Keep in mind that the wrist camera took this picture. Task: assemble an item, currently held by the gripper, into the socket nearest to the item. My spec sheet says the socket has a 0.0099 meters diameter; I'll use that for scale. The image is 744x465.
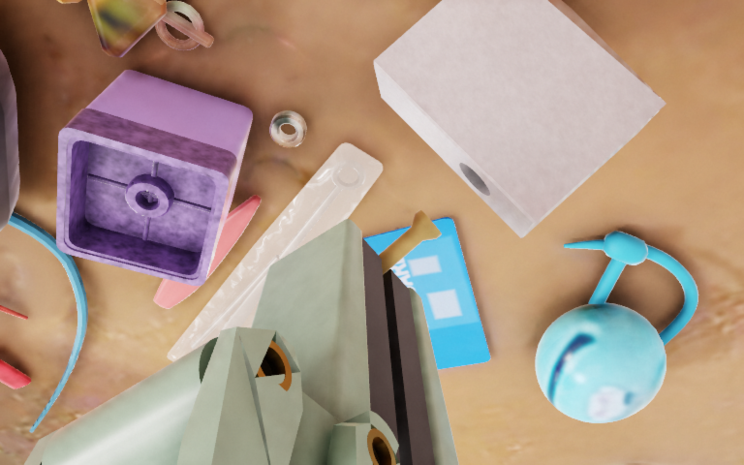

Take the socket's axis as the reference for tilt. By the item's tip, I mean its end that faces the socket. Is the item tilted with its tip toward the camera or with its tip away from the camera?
It's tilted 3.3° with its tip toward the camera.

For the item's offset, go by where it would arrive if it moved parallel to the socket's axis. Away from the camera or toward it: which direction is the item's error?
Toward the camera.

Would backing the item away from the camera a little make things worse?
No
